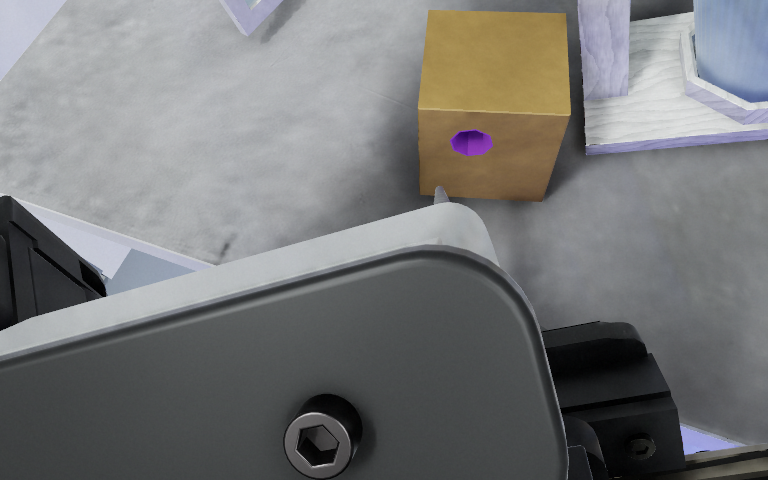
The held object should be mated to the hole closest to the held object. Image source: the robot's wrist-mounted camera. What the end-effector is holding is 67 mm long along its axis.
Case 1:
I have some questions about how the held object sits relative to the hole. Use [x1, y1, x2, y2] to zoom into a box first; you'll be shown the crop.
[350, 60, 520, 230]
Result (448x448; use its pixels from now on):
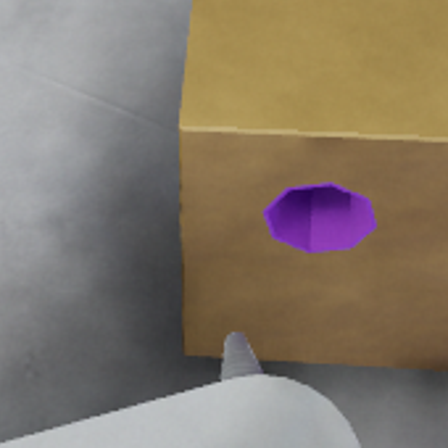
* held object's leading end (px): [234, 336]
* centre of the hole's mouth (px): [319, 218]
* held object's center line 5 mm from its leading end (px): [239, 364]
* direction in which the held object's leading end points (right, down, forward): [-0.09, -0.85, 0.52]
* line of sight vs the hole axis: 52.2 degrees
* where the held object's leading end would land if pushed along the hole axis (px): [246, 187]
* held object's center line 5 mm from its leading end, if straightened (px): [232, 365]
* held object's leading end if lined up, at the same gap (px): [312, 366]
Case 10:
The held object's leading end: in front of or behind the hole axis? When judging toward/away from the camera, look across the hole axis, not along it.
in front
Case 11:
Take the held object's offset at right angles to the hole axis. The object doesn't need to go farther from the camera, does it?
Yes, it does.
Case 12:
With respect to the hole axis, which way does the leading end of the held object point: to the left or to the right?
left
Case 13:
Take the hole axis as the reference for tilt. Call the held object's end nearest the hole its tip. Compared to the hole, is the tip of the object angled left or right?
Left.
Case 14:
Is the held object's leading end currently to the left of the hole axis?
yes
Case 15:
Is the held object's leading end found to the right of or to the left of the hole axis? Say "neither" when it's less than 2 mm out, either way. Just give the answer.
left
